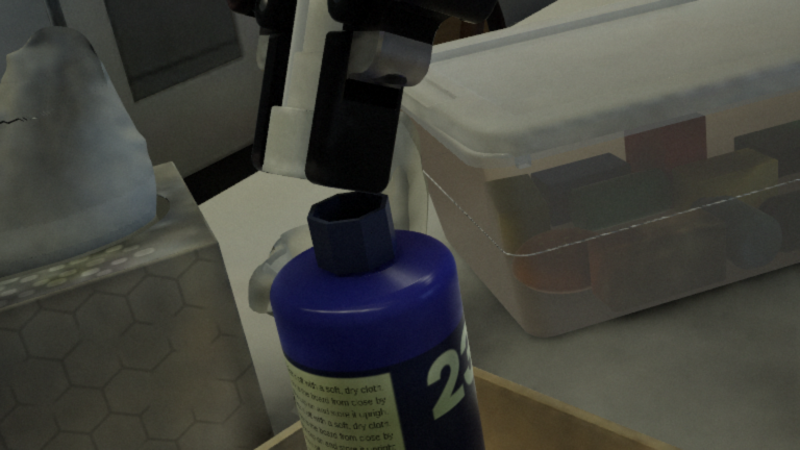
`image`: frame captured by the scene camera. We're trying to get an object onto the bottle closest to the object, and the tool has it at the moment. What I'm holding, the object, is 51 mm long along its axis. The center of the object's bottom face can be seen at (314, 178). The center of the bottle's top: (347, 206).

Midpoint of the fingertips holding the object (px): (314, 180)
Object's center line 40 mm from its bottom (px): (336, 26)
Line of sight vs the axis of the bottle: 69 deg
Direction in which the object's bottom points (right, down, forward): [-0.15, 0.98, 0.09]
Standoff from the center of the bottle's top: 7 mm
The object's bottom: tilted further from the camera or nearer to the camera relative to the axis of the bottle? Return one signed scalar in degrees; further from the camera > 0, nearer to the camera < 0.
-16
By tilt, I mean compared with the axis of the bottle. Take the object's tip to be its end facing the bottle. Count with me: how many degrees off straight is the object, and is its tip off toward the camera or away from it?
16 degrees, toward the camera.
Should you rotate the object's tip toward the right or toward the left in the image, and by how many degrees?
Toward the right, 21°
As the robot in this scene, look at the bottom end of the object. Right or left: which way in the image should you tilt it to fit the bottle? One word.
right
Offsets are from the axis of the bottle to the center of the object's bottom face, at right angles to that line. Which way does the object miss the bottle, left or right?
left
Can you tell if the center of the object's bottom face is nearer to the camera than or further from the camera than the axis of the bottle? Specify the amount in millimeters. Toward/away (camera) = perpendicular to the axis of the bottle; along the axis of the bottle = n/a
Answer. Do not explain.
Further, 8 mm
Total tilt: 26 deg
